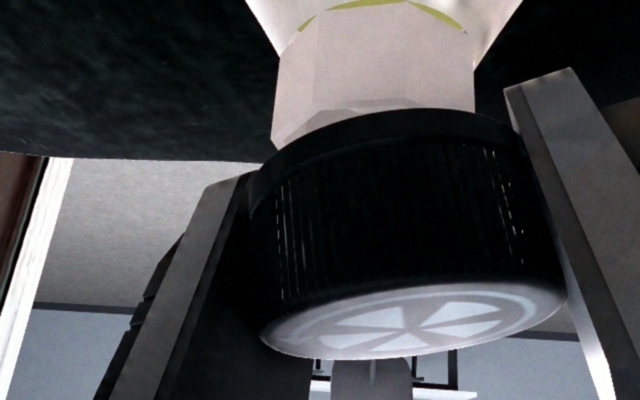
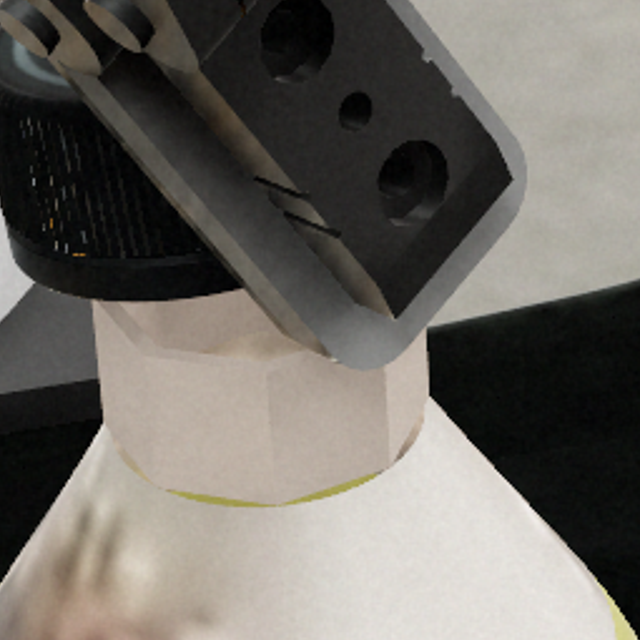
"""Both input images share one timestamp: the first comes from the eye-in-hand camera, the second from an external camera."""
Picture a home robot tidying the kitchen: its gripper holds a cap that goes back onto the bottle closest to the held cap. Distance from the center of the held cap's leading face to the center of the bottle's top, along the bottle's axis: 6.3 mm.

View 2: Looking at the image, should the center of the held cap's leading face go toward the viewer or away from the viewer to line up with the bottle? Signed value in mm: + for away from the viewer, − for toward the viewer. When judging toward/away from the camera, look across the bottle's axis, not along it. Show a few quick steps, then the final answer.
View 2: leading end at (211, 210), bottle at (256, 280)
View 1: leading end at (387, 190), bottle at (374, 153)
Let g be the gap along the axis, d the offset away from view 2's camera, and s the offset to the right in view 2
s ≈ -3.1 mm
In view 2 it looks 5.7 mm out along the axis: 0.84 g + 0.55 d = 5.7
In view 1 it looks 1.6 mm across the axis (right is positive): 0.97 d - 0.23 s = 1.6
Solving: g = 6.2 mm, d = 0.9 mm
Final answer: -0.9
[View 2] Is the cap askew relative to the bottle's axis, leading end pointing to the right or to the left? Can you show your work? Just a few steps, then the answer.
Leading end at (211, 210)
10 mm back along its center line: (186, 93)
If it were straight, that would be at (201, 100)
The difference has a component of 15.1 px to the left
At about 13.04 px/mm, that's 15.1 / 13.04 = 1.2 mm
Its back end leans asin(1.2 / 10) = 7° that way, so its leading end points to the right
Final answer: right
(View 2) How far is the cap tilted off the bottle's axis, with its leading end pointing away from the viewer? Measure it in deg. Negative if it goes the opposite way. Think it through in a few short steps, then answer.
If it were straight, the cap would be seen about 58° from end-on
It's seen about 66° from end-on
Its back end leans 66 - 58 = 8° away from the viewer, so its leading end points toward the viewer
Final answer: -8
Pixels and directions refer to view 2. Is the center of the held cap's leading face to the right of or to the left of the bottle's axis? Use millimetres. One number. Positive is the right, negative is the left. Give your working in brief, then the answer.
Leading end at (211, 210), bottle at (256, 280)
Gap along the axis ≈ 6.3 mm
Pushed straight on, it lands at (216, 277)
Its miss has a component of 39.5 px to the left
Scale that way ≈ 12.76 px/mm
Offset = 39.5 / 12.76 = 3.1 mm
Final answer: -3.1
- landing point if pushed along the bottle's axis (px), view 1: (388, 142)
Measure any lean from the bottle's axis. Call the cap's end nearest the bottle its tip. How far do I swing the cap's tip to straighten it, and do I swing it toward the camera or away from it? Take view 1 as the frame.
5°, toward the camera
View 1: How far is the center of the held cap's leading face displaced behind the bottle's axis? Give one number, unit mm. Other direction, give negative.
-2.8
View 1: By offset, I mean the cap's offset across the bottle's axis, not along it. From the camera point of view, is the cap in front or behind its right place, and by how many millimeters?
In front, 2.8 mm
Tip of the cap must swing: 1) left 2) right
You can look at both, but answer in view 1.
2
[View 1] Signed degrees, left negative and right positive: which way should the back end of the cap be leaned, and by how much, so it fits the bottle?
-10°
